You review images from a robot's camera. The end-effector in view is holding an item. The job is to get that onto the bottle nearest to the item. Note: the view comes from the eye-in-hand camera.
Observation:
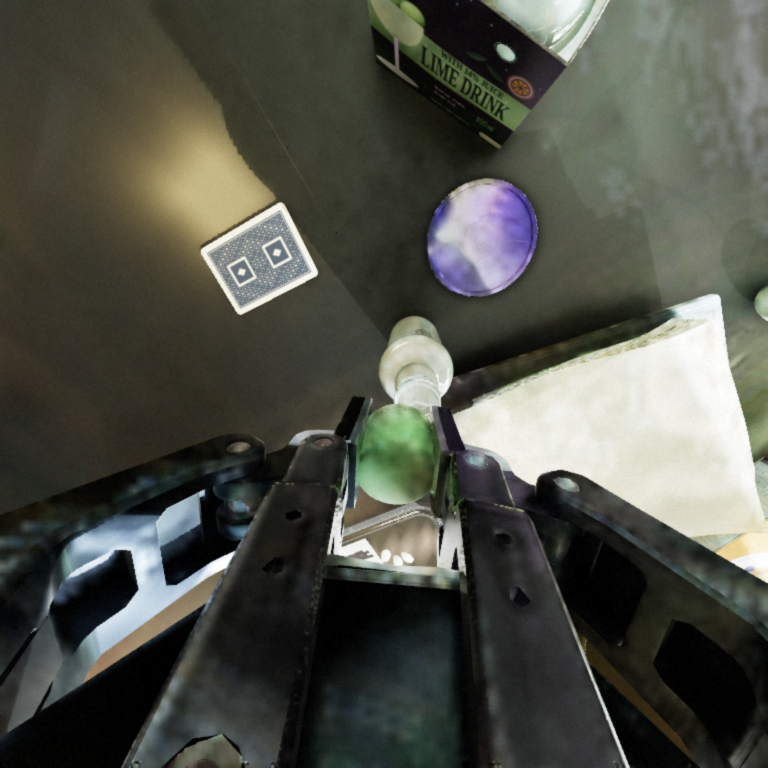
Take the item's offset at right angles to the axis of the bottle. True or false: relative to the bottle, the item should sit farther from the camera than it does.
True

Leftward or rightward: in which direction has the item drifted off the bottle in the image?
Leftward

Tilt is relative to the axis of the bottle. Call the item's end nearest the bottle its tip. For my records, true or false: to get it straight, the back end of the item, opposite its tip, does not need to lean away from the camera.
True

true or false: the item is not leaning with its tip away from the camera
true

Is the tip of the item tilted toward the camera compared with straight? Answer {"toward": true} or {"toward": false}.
{"toward": true}
